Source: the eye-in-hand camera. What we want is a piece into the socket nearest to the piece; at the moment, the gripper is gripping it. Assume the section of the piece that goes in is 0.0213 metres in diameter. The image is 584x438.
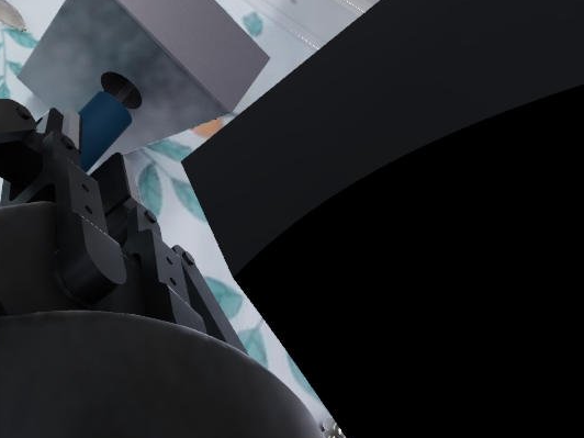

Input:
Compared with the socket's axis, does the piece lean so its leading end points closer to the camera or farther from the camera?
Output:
Closer
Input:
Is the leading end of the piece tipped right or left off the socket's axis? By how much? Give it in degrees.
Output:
2.4° right
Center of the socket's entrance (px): (120,90)
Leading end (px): (114,107)
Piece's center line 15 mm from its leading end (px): (92,130)
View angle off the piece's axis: 69.2°
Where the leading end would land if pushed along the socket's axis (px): (125,94)
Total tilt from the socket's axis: 7.9°
